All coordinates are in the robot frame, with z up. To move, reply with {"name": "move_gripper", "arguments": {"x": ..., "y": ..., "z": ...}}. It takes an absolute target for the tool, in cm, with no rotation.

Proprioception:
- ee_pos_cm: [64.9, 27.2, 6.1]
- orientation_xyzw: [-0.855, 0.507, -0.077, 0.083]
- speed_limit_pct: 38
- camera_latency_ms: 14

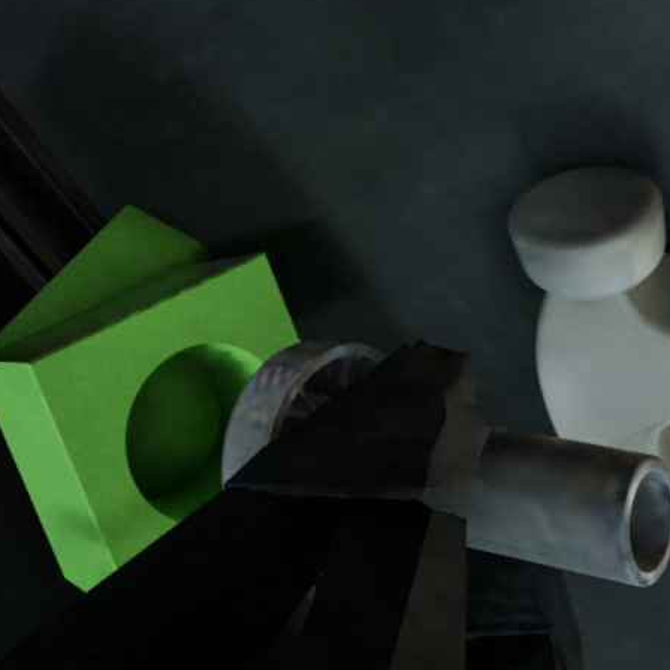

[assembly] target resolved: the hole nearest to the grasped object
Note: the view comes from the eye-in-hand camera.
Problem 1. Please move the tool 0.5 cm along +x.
{"name": "move_gripper", "arguments": {"x": 65.4, "y": 27.2, "z": 6.1}}
